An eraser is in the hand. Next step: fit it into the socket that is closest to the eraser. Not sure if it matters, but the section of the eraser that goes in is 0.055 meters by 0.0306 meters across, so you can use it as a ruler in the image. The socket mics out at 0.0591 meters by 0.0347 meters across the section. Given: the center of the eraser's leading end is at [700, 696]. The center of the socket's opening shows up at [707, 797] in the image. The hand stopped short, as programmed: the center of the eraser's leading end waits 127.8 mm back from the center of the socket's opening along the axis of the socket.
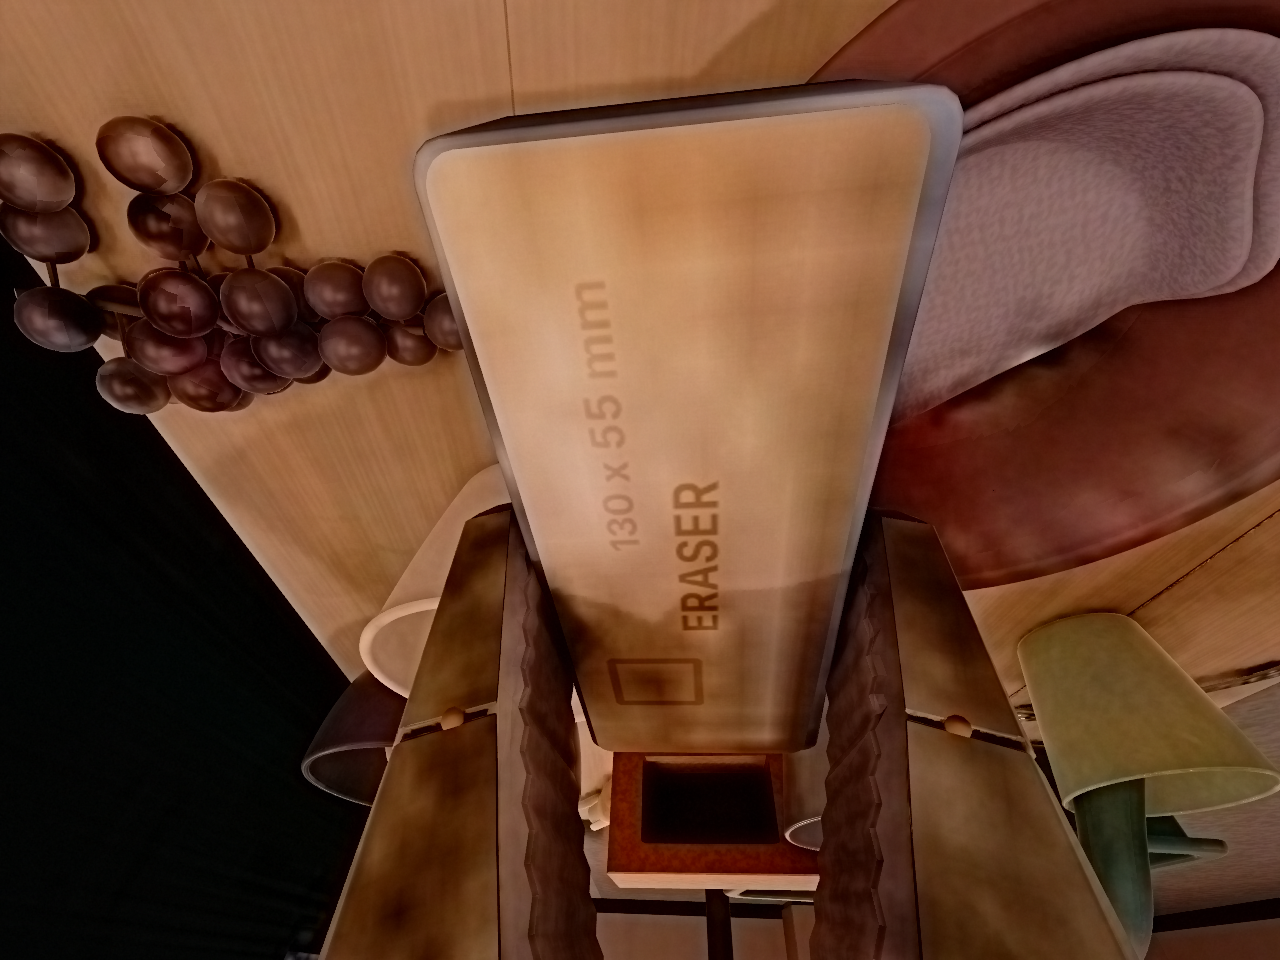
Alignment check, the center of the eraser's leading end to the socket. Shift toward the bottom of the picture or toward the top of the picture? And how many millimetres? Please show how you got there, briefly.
Leading end at [700, 696], socket at [707, 797]
Gap along the axis ≈ 127.8 mm
Pushed straight in, it lands at [707, 812]
Its miss has a component of 15.1 px toward the bottom of the picture
Scale that way ≈ 2.57 px/mm
Offset = 15.1 / 2.57 = 5.9 mm
=> Up, 5.9 mm

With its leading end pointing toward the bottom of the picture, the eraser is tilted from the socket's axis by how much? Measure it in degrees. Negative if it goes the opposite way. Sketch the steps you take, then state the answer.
Leading end at [700, 696]
50 mm back along its center line: [695, 569]
If it were straight, that would be at [694, 596]
The difference has a component of 28.1 px toward the top of the picture
At about 4.11 px/mm, that's 28.1 / 4.11 = 6.8 mm
Its back end leans asin(6.8 / 50) = 8° that way, so its leading end points toward the bottom of the picture
=> 8

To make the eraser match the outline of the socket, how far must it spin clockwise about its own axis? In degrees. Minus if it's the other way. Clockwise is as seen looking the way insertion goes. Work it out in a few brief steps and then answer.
Across its leading end, its midline runs from [604, 696] to [800, 696]
Matched to the socket, that would run from [604, 697] to [800, 694]
So it's rolled about 1° clockwise
=> -1

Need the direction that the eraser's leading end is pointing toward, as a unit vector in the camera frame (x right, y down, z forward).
[0.09, 0.79, 0.61]

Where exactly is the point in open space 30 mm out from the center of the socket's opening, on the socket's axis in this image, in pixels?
[706, 778]
